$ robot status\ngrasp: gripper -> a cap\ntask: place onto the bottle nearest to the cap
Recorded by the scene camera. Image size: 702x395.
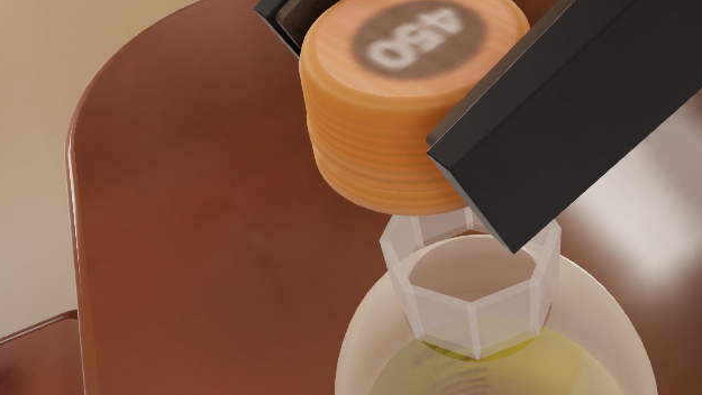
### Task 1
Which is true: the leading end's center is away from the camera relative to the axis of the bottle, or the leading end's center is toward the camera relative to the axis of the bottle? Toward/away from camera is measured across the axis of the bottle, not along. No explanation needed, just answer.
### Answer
Away

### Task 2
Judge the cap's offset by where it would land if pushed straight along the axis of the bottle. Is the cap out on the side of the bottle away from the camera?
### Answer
Yes

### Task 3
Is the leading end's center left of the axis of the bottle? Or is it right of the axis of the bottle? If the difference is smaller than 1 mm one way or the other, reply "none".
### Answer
Left

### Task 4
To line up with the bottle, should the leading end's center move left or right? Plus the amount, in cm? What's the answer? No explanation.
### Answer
Right, 0.49 cm

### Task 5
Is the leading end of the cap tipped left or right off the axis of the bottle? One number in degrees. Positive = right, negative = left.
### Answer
-4.9

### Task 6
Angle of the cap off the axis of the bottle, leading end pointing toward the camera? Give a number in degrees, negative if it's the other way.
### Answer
2.5

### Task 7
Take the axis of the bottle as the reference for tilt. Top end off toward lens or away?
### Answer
away

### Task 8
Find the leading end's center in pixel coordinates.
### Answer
(418, 138)

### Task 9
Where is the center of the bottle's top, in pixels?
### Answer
(467, 234)

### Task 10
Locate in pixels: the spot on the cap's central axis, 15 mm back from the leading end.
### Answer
(413, 57)

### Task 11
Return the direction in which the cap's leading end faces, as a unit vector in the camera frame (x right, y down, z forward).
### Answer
[0.17, 0.65, 0.74]

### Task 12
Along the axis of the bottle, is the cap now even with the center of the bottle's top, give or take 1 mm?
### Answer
No

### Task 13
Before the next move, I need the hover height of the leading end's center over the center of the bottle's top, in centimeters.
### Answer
1.04 cm

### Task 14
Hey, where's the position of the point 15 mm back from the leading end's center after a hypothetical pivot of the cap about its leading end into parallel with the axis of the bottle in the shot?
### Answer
(404, 62)
